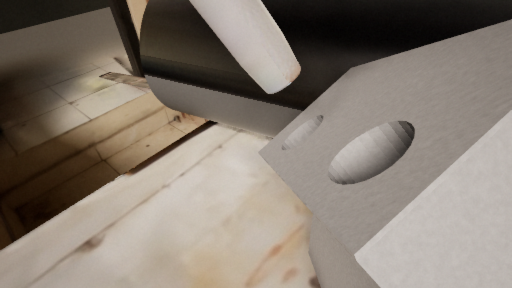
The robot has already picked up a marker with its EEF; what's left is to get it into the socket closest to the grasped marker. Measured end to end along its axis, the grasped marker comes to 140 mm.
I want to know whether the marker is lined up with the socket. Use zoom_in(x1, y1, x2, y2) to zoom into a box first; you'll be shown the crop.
zoom_in(220, 0, 430, 210)
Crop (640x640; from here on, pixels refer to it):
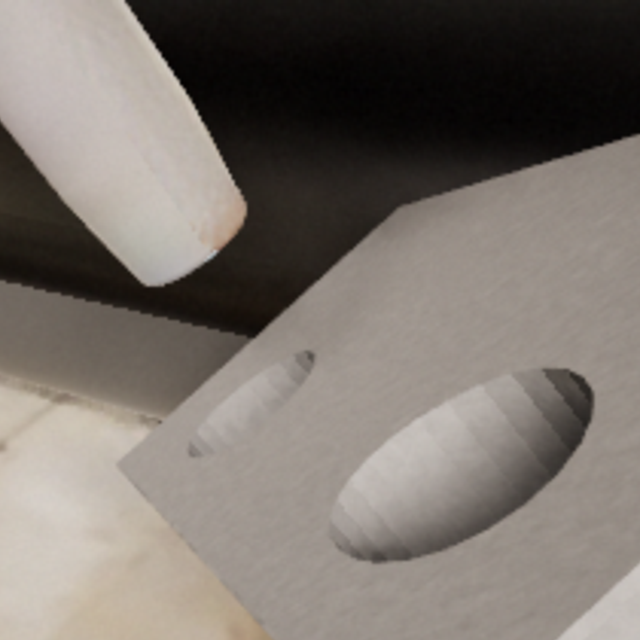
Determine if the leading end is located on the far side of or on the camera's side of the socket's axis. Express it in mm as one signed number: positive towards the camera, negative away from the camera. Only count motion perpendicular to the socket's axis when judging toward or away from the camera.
+7
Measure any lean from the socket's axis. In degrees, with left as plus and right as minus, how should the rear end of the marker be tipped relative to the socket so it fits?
+2°
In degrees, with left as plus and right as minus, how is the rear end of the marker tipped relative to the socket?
-2°
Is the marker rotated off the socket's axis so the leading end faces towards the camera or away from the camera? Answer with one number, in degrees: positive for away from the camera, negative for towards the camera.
+12
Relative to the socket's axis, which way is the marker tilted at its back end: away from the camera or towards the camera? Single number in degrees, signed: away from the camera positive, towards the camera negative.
-12
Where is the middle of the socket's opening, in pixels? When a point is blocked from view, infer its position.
x=247, y=406
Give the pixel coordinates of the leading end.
x=196, y=252
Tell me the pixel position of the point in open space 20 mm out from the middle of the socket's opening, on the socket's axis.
x=132, y=270
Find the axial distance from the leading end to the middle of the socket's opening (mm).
18
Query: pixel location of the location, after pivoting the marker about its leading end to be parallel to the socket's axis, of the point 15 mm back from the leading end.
x=97, y=132
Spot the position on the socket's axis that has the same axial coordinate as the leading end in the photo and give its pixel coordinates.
x=147, y=287
